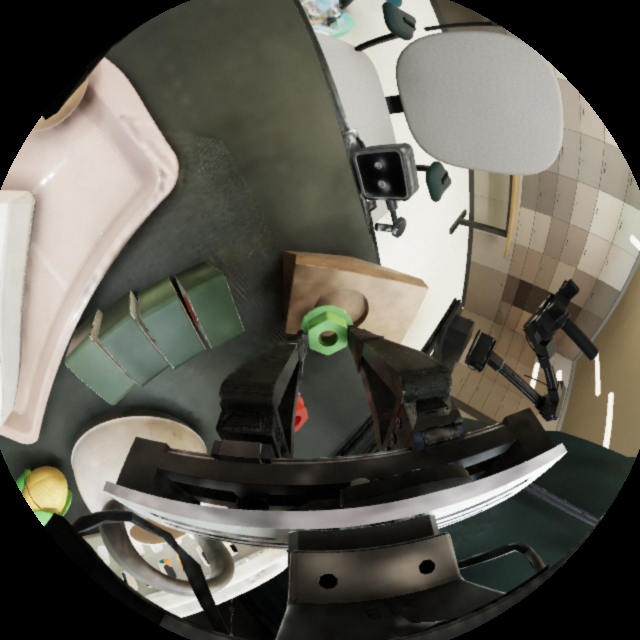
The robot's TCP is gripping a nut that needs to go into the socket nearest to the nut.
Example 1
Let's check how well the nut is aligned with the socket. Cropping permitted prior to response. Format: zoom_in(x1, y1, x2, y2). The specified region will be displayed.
zoom_in(240, 250, 410, 420)
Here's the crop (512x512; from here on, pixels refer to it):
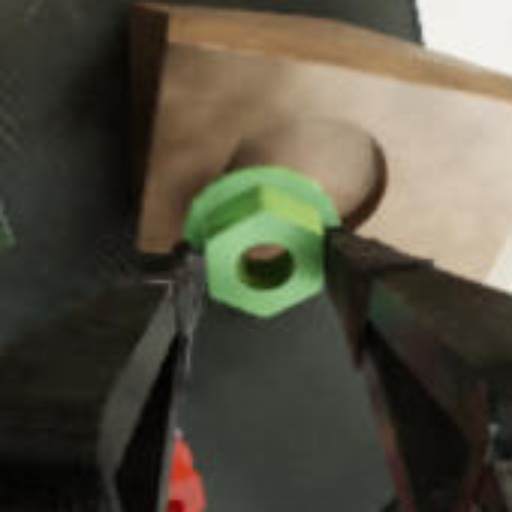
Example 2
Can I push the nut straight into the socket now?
No. Swing the nut's tail end 6° away from the camera, pivoting on its leading end. Shift the nut 11.7 mm right. Then push it straight in.
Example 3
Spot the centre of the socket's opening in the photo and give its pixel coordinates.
(305, 184)
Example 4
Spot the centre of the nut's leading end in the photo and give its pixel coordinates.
(261, 232)
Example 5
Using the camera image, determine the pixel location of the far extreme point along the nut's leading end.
(270, 293)
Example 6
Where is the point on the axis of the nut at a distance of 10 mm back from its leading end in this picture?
(264, 259)
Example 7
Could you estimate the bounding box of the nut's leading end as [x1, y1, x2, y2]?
[182, 163, 338, 294]
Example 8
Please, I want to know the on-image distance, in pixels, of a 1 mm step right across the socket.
4.2
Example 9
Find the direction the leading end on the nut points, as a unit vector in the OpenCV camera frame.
[-0.04, -0.52, 0.85]
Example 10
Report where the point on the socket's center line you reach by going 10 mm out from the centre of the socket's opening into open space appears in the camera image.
(310, 210)
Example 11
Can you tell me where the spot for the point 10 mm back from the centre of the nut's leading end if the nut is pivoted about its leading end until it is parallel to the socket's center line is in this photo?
(263, 263)
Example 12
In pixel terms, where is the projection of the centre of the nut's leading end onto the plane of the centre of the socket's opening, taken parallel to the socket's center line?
(257, 189)
